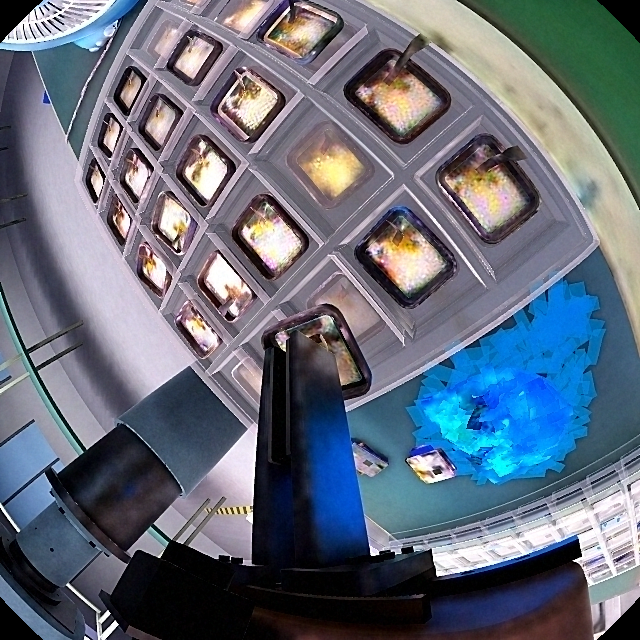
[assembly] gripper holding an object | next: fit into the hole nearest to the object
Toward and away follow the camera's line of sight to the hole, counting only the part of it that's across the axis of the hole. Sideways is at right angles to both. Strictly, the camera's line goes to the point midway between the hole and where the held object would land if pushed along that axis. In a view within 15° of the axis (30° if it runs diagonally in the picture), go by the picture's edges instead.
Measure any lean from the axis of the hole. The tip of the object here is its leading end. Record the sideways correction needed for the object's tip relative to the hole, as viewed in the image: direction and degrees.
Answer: Right, 9°

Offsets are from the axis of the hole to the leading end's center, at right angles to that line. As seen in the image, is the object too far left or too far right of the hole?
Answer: Too far right

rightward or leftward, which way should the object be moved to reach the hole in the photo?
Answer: leftward

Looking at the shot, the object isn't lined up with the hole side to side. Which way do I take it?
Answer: Left

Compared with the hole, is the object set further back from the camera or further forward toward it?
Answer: Further forward

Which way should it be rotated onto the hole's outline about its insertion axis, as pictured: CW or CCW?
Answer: CCW
